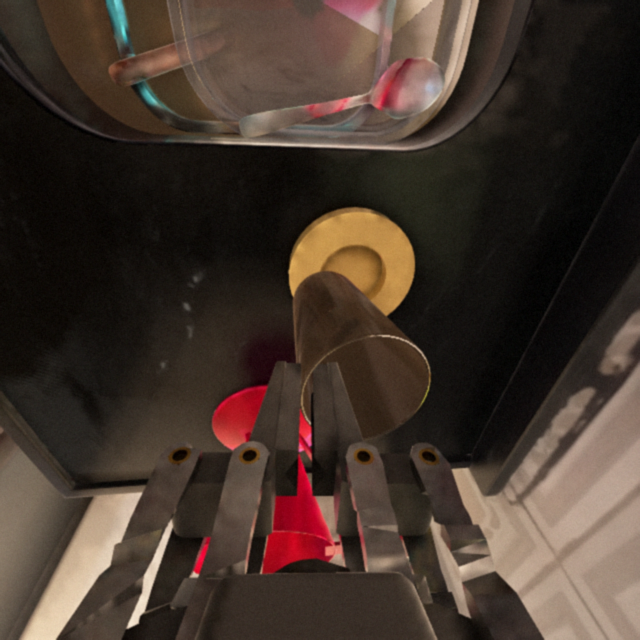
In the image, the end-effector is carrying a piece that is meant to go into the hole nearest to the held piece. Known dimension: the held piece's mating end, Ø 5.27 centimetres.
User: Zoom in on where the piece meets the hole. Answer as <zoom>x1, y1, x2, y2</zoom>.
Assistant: <zoom>180, 200, 440, 460</zoom>
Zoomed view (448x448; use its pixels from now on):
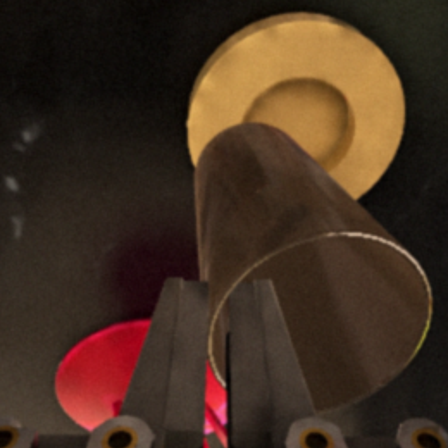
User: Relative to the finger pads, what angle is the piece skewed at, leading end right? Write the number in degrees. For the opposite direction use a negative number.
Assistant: -8
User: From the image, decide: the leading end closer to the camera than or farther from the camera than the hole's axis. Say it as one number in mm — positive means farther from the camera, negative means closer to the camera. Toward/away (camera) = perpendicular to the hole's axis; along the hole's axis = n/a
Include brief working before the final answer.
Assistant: Leading end at (248,173), hole at (297,134)
Gap along the axis ≈ 4.8 mm
Pushed straight in, it lands at (247,168)
Its miss has a component of 18.0 px farther from the camera
Scale that way ≈ 1.88 px/mm
Offset = 18.0 / 1.88 = 9.6 mm
So: 9.6
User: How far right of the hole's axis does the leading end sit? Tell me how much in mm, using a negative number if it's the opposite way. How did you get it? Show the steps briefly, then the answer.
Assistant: Leading end at (248,173), hole at (297,134)
Gap along the axis ≈ 4.8 mm
Pushed straight in, it lands at (247,168)
Its miss has a component of 57.8 px left
Scale that way ≈ 2.15 px/mm
Offset = 57.8 / 2.15 = 26.9 mm
So: -26.9
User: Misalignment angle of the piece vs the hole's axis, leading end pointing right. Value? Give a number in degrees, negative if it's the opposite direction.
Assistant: -6
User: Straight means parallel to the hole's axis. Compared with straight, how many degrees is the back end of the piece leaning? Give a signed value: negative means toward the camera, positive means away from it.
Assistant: -5°
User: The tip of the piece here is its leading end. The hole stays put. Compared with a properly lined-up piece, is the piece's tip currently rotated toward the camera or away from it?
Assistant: The tip is rotated 5° away from the camera.
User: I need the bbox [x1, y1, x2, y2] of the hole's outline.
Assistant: [239, 77, 355, 183]
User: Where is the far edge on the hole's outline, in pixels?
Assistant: (310,181)
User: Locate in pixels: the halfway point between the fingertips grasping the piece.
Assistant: (217,317)
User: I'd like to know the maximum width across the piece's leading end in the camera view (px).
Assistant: 109
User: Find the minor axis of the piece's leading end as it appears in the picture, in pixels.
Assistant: 97
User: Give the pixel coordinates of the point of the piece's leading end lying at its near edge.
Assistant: (231,125)
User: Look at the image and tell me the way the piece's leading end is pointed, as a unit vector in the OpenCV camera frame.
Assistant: [-0.17, -0.45, 0.88]
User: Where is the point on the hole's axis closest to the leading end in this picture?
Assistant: (299,138)
